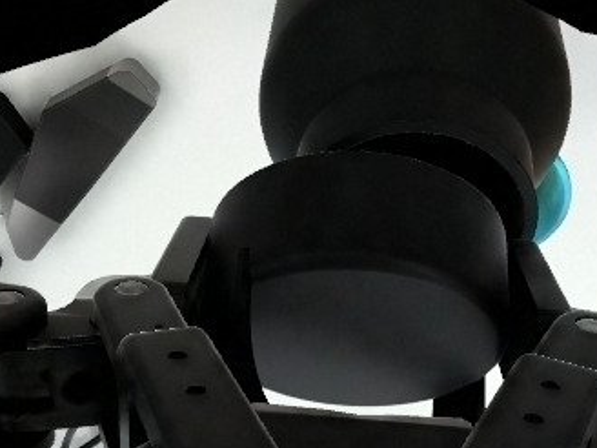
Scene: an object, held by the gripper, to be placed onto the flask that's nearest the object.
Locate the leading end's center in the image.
(356, 243)
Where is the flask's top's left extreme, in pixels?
(288, 219)
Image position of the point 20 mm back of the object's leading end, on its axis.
(352, 328)
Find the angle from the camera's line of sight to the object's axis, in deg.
56
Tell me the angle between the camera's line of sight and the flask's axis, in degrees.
41
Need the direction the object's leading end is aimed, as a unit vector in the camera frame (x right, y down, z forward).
[0.07, -0.85, 0.52]
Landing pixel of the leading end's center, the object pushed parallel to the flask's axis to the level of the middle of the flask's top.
(358, 218)
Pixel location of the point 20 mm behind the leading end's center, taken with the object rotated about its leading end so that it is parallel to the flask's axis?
(351, 315)
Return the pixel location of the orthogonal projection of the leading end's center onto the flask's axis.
(412, 248)
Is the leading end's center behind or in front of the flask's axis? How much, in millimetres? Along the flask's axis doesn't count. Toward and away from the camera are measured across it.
1.0 mm in front
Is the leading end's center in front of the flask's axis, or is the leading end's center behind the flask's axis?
in front
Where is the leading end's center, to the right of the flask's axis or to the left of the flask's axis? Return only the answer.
left
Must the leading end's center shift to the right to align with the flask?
yes
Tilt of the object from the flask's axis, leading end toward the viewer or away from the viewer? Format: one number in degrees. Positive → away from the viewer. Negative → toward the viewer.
-13
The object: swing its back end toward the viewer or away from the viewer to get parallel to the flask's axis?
toward
